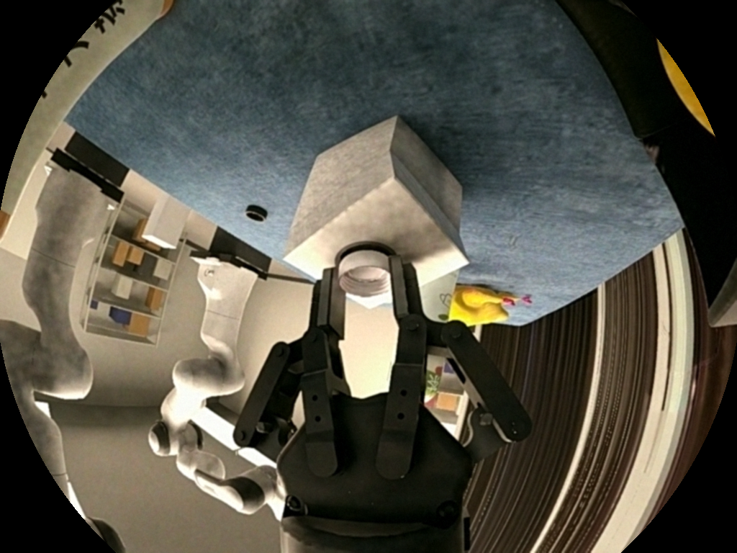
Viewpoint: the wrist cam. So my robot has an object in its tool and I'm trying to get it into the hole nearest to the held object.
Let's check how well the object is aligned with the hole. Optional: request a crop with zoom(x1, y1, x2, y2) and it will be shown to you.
zoom(330, 200, 440, 310)
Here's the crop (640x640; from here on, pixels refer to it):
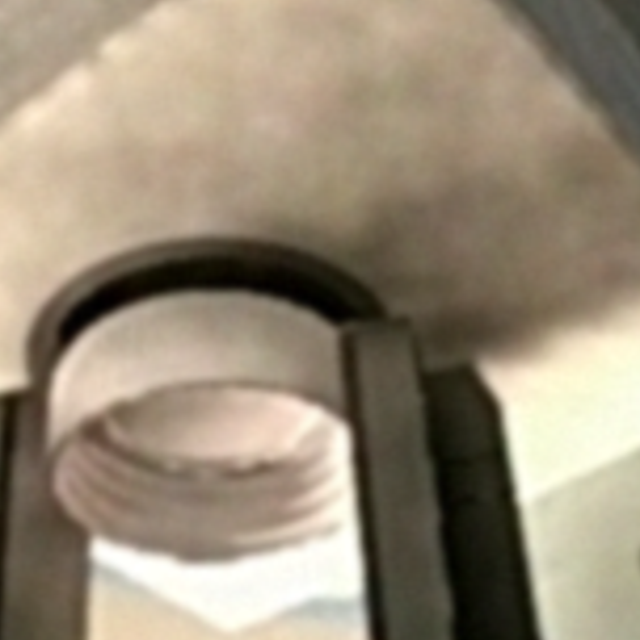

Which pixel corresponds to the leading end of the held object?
x=210, y=388

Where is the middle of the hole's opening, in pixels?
x=212, y=367

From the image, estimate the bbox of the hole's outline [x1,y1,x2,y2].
[49, 256, 374, 461]

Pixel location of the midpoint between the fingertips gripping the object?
x=205, y=459

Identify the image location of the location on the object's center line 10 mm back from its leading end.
x=212, y=469

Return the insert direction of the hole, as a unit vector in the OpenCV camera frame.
[-0.02, -0.80, 0.60]

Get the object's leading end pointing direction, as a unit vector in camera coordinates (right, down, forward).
[-0.02, -0.82, 0.58]

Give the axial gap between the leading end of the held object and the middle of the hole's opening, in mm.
1.5 mm

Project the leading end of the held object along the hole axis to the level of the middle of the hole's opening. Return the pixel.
x=210, y=377

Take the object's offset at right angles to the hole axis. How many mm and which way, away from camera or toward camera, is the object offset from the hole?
1.5 mm away from the camera.

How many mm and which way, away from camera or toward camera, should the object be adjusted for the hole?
1.5 mm toward the camera.
